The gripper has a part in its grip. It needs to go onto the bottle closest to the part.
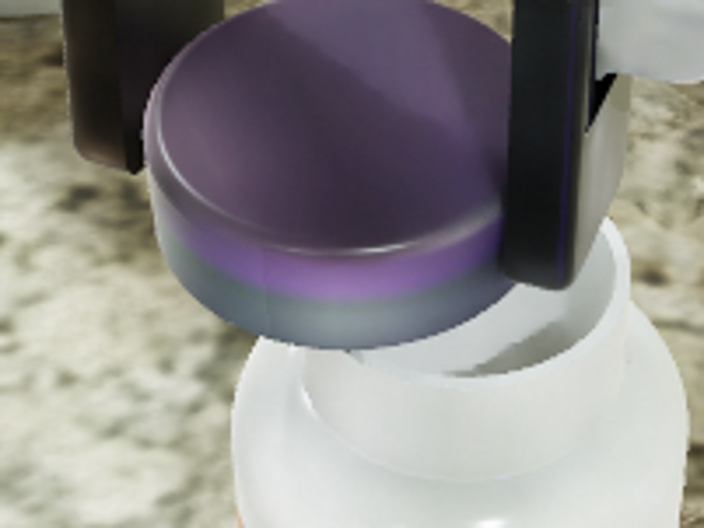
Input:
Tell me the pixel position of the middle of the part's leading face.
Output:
[356, 208]

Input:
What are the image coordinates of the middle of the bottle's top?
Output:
[466, 267]

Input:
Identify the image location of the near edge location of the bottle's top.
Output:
[470, 390]

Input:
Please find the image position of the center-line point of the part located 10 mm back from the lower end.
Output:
[352, 137]

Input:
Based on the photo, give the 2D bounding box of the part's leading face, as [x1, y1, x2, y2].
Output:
[156, 81, 549, 353]

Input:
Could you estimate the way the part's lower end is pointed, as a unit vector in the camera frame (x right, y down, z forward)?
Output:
[-0.10, 0.69, 0.71]

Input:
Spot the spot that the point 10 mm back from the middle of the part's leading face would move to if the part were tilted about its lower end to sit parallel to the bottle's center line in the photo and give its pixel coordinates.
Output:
[354, 134]

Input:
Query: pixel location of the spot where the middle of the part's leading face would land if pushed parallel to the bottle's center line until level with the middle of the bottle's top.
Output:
[357, 241]

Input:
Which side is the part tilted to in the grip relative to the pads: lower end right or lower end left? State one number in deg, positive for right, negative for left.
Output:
1.3

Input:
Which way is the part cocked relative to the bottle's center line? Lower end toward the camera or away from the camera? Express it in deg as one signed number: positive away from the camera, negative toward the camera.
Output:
2.4

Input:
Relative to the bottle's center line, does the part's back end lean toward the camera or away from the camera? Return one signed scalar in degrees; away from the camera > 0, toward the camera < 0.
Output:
-2.4

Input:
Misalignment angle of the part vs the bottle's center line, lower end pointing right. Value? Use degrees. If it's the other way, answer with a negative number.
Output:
1.0

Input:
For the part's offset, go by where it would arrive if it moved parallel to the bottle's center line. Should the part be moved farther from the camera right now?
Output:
No

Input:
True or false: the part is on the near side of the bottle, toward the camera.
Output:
False

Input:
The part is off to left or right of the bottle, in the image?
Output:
Left

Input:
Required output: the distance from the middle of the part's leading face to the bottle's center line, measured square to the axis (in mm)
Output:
12 mm
